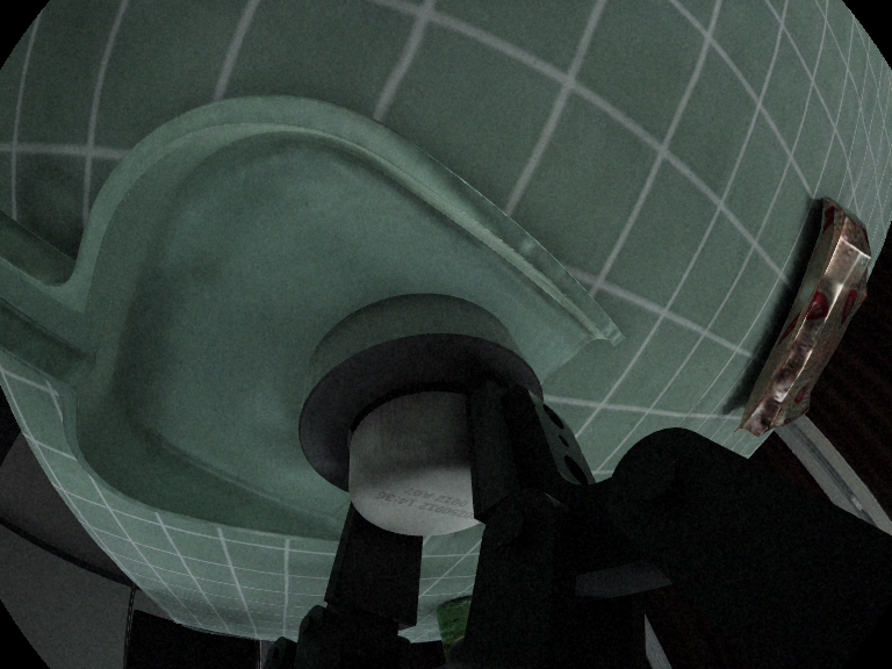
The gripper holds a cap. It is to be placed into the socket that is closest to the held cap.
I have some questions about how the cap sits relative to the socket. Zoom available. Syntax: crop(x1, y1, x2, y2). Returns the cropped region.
crop(270, 290, 520, 540)
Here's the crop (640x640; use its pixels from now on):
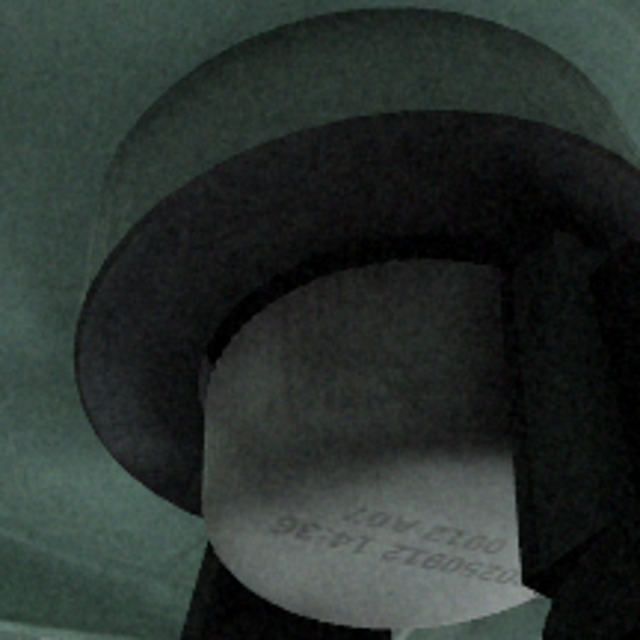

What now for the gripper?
Swing the cap's back end 3° right and 3° to the far side, pivoting on its leading end. Then push it straight in.

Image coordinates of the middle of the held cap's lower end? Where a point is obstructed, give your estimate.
(407, 409)

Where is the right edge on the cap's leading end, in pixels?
(601, 372)

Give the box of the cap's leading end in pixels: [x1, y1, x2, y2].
[206, 256, 600, 520]

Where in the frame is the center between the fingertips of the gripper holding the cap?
(438, 481)

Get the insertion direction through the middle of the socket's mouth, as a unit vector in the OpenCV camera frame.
[-0.20, -0.55, 0.81]

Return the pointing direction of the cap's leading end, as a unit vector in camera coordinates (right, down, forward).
[-0.14, -0.51, 0.85]

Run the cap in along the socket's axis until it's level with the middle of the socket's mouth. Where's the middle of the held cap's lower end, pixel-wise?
(401, 382)

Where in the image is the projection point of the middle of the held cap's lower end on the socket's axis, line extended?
(405, 411)
